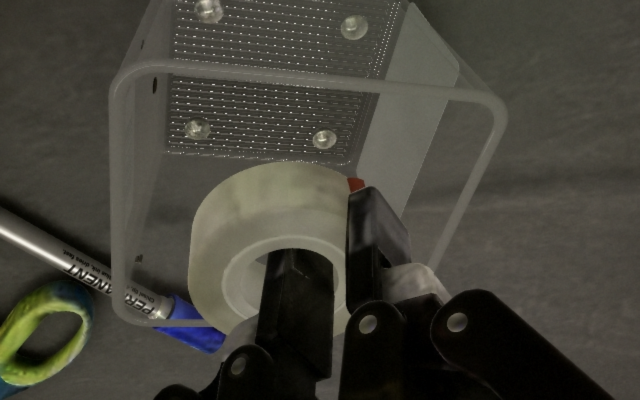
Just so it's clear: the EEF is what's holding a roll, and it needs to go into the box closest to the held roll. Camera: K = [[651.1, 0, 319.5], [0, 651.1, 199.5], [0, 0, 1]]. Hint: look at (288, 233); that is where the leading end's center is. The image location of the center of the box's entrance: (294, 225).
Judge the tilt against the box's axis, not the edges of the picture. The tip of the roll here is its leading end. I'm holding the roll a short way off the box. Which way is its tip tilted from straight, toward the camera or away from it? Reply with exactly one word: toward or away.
away

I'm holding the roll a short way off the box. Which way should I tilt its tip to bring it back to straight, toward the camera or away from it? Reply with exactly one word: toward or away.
toward

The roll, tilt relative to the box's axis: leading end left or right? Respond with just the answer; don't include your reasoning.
right

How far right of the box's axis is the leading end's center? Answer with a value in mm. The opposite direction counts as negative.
-1.9
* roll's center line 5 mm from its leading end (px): (289, 245)
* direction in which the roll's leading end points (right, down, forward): [-0.09, -0.63, 0.77]
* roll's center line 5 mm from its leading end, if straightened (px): (290, 246)
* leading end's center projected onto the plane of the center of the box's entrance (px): (287, 225)
